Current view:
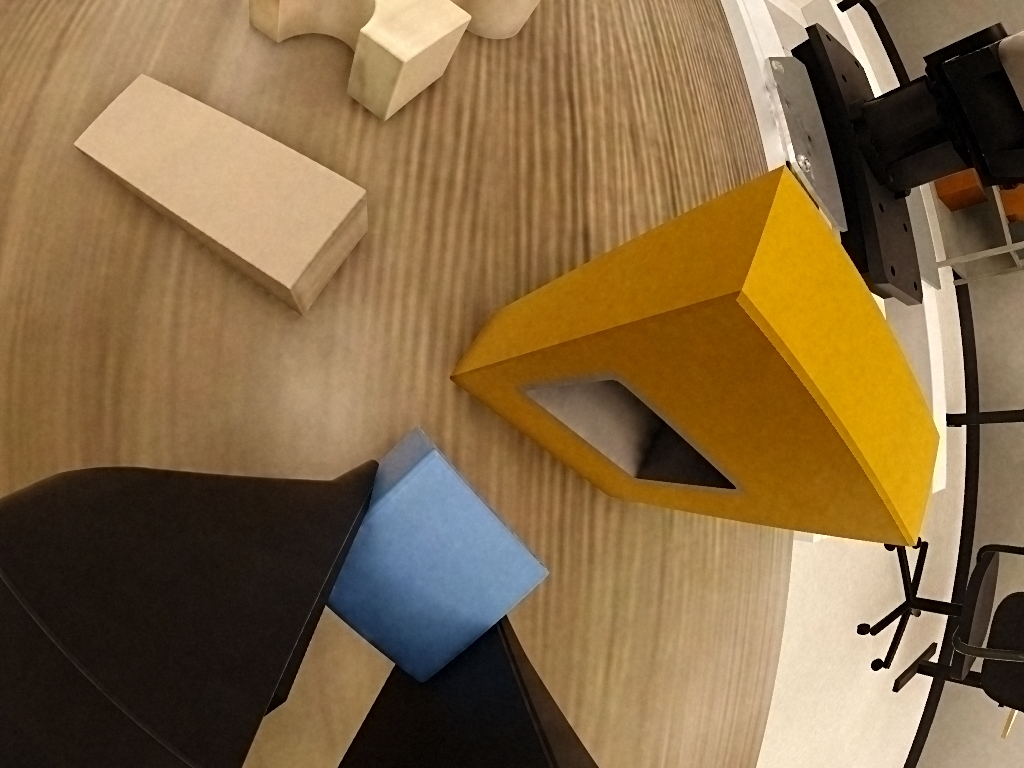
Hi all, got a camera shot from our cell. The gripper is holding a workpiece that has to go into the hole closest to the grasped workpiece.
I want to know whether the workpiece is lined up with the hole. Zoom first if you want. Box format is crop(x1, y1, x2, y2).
crop(300, 110, 860, 670)
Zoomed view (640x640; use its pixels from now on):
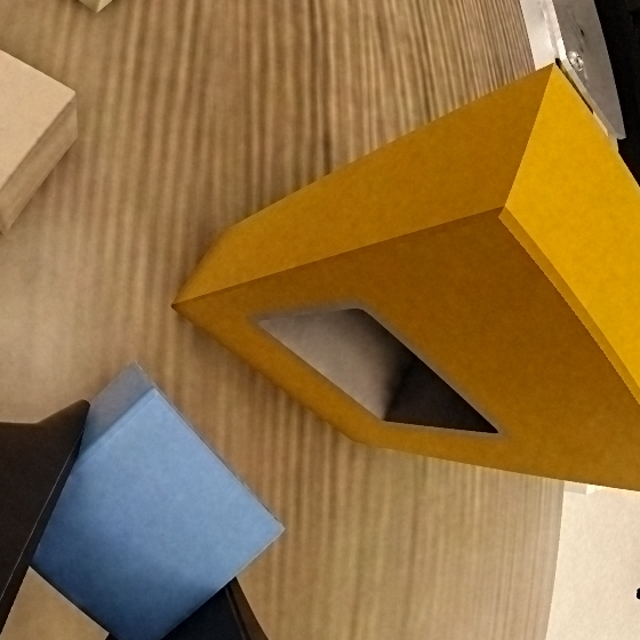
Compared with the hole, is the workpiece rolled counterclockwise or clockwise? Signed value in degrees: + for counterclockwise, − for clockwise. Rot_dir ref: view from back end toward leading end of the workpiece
1
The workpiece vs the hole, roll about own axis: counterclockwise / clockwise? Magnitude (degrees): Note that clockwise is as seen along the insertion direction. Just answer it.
Counterclockwise, 1°
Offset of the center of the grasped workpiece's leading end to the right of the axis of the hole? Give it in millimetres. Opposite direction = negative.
-19.2
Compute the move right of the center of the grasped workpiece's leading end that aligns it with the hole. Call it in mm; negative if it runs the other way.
19.2
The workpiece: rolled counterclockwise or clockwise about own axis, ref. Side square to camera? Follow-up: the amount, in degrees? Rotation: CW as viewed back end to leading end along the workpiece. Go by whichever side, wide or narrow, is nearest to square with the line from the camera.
Clockwise, 19°
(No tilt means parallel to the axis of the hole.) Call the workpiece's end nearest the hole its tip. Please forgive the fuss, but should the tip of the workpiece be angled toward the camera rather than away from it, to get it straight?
No
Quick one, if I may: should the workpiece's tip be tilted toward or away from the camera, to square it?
Away
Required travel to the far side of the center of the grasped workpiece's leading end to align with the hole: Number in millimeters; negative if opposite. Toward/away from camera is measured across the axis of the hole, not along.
2.0
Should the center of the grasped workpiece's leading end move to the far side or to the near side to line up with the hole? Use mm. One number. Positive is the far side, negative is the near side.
2.0
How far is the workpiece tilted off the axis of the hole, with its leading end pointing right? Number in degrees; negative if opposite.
17
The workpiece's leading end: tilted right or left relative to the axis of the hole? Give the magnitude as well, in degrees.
Right, 17°
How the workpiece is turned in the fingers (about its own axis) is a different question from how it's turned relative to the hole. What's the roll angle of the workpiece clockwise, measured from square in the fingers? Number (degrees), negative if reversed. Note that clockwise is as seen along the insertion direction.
1
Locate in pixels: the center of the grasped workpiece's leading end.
[203, 439]
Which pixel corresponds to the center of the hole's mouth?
[374, 376]
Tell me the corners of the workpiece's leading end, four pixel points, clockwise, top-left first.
[134, 359], [238, 475], [290, 532], [153, 384]
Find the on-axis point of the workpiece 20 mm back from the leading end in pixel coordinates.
[111, 519]
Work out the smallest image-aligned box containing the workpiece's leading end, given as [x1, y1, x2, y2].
[134, 359, 290, 532]
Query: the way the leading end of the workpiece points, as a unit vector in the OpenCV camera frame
[0.74, -0.65, 0.19]
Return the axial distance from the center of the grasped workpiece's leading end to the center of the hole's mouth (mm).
23.9 mm
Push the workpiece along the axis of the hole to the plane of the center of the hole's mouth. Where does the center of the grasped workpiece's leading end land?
[278, 318]
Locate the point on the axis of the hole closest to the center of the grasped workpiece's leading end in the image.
[306, 500]
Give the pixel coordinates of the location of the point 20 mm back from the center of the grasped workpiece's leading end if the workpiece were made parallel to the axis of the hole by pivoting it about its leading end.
[138, 544]
